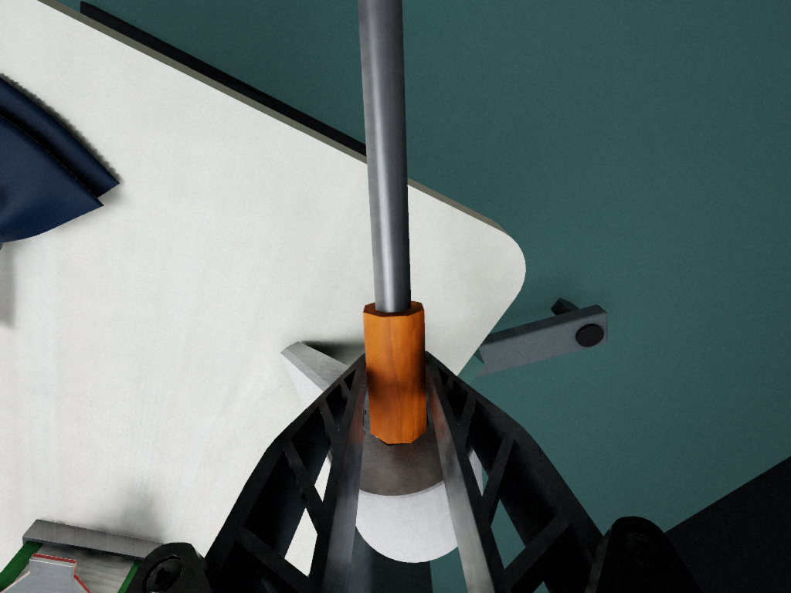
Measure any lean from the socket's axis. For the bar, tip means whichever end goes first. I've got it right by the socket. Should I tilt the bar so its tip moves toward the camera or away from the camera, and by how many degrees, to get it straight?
Tip away from the camera, 14°

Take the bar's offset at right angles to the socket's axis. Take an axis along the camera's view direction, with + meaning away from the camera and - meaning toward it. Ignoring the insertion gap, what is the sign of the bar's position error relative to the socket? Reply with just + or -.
-

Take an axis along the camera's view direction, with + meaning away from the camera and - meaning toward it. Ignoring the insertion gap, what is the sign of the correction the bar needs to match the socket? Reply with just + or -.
+

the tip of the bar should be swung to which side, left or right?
right
